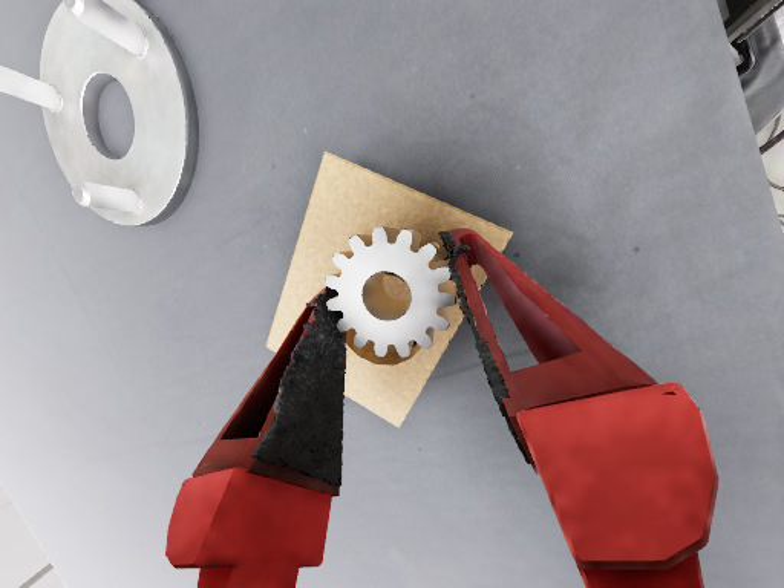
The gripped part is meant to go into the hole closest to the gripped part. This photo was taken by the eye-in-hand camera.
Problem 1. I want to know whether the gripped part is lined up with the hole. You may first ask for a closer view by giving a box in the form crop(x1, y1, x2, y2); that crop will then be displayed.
crop(240, 110, 570, 440)
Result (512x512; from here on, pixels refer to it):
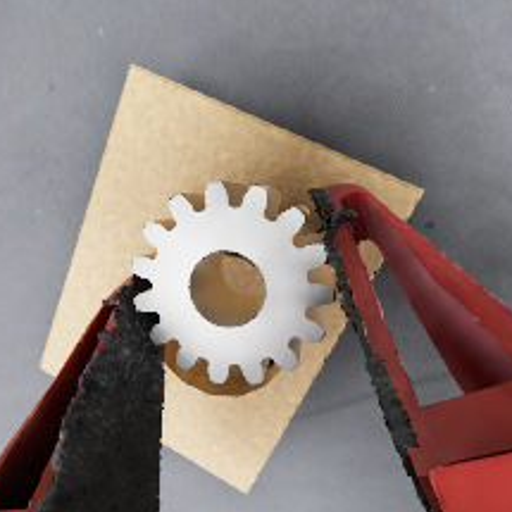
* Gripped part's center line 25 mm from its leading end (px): x=226, y=289
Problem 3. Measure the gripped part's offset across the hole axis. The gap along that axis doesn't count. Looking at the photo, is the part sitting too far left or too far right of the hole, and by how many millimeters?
Too far right, 12 mm
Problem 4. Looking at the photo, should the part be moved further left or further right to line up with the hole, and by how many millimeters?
Further left, 12 mm
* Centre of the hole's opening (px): x=217, y=328
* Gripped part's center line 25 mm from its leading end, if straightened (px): x=222, y=285
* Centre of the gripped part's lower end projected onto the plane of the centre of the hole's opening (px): x=255, y=263
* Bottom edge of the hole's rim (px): x=218, y=396
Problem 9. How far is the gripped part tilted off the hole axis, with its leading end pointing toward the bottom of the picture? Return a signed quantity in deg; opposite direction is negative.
-2
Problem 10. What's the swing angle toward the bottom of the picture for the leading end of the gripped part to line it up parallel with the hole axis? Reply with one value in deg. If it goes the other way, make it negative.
2
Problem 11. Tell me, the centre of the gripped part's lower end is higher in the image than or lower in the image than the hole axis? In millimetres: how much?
Higher, 20 mm
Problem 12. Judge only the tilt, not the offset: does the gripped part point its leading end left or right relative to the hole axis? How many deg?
Left, 2°
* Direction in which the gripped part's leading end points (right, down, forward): [0.22, -0.23, 0.95]
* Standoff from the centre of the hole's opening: 8 mm
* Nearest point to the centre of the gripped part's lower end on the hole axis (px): x=209, y=336
